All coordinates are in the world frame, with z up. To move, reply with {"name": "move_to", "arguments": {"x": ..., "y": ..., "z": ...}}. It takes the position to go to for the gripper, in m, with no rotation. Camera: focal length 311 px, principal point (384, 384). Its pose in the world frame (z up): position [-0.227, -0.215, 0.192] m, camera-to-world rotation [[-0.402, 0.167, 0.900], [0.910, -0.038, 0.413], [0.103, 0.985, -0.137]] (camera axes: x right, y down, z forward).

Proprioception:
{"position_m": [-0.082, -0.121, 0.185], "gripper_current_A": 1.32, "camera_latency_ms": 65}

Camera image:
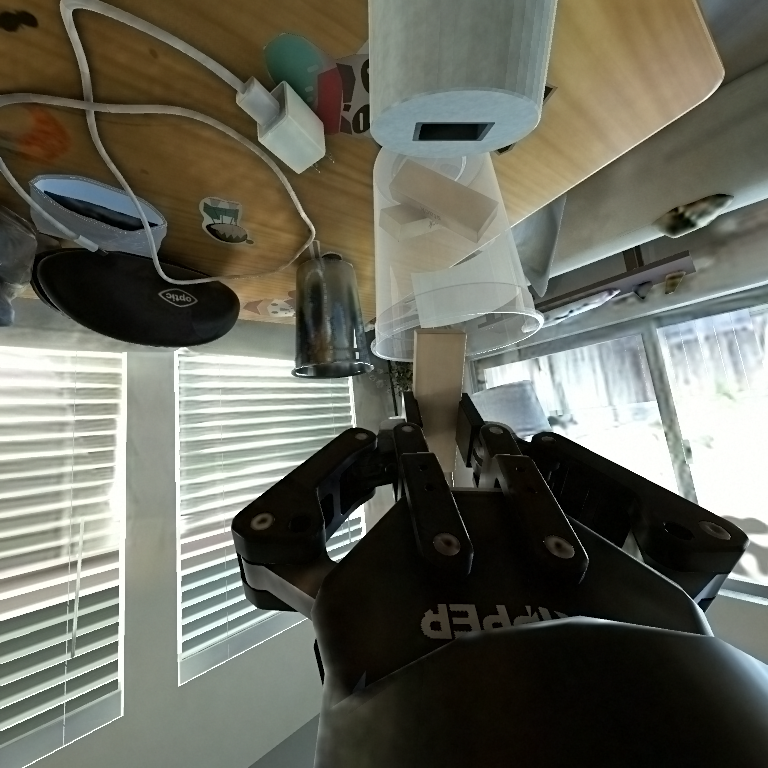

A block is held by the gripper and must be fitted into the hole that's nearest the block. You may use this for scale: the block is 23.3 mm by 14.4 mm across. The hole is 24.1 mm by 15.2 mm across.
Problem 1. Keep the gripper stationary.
{"name": "move_to", "arguments": {"x": -0.082, "y": -0.121, "z": 0.185}}
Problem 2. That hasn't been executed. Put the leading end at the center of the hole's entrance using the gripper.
{"name": "move_to", "arguments": {"x": -0.122, "y": -0.132, "z": 0.119}}
